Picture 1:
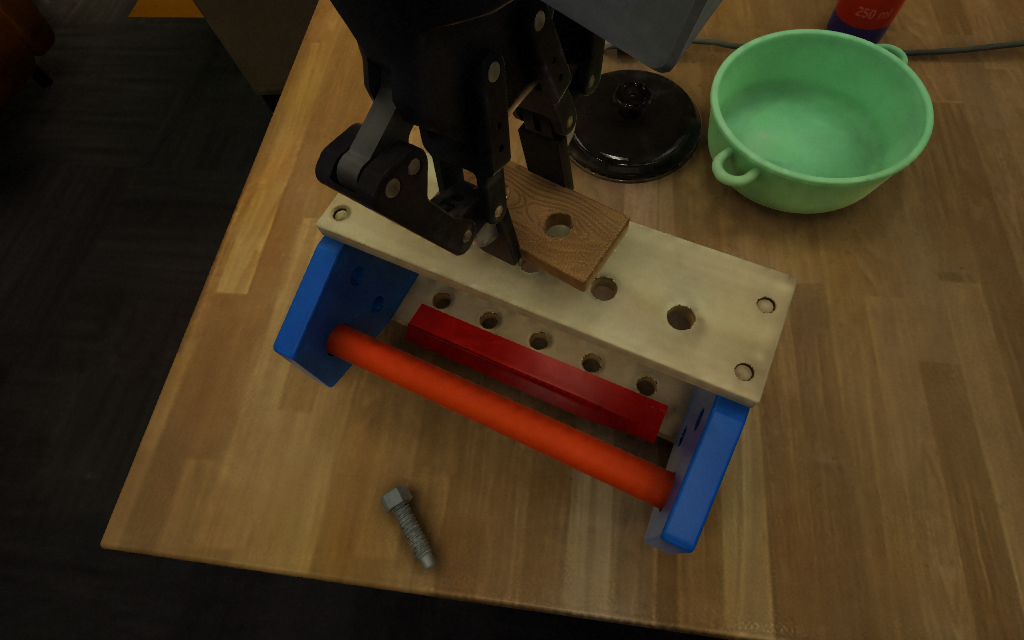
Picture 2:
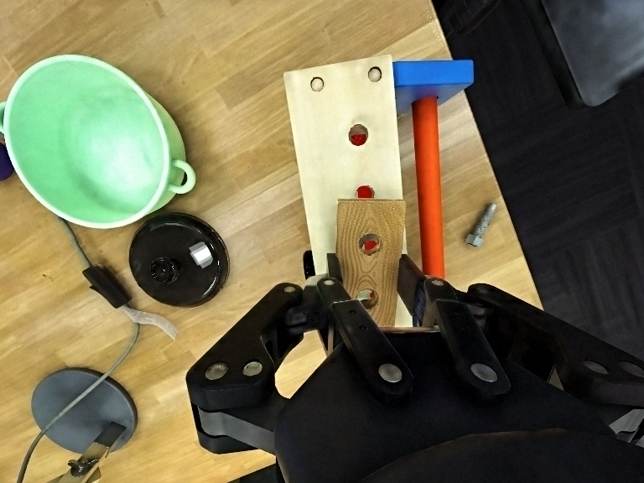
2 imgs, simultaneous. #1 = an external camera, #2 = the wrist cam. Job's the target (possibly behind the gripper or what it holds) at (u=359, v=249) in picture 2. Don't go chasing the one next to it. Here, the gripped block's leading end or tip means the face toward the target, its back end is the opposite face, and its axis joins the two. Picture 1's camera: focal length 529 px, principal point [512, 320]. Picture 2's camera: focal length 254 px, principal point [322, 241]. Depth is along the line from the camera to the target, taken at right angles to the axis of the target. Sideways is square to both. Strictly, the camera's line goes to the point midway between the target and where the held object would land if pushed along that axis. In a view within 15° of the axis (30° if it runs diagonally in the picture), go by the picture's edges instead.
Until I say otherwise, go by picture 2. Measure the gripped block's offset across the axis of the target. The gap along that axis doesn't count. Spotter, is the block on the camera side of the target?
No

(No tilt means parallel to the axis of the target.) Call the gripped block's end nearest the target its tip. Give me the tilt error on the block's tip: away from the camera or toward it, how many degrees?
Toward the camera, 3°

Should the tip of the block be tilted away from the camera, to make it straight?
Yes

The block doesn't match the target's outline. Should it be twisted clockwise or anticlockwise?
anticlockwise

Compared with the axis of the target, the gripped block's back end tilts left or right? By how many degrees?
1° right

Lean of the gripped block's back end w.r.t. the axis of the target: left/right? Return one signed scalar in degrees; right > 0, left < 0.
+1
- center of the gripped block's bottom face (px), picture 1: [528, 220]
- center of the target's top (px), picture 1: [540, 249]
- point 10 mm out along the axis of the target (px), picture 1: [539, 238]
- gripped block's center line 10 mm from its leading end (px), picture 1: [526, 208]
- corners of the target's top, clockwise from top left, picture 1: [378, 135], [800, 277], [760, 404], [313, 224]
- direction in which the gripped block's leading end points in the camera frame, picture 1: [0.13, 0.41, 0.91]
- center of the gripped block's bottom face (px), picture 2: [365, 266]
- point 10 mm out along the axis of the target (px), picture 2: [361, 253]
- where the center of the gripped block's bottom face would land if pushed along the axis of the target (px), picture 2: [360, 256]
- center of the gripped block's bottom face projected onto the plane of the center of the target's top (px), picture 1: [531, 246]

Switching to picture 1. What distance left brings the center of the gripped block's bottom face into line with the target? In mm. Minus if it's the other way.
-4.9

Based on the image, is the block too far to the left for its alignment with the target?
Yes
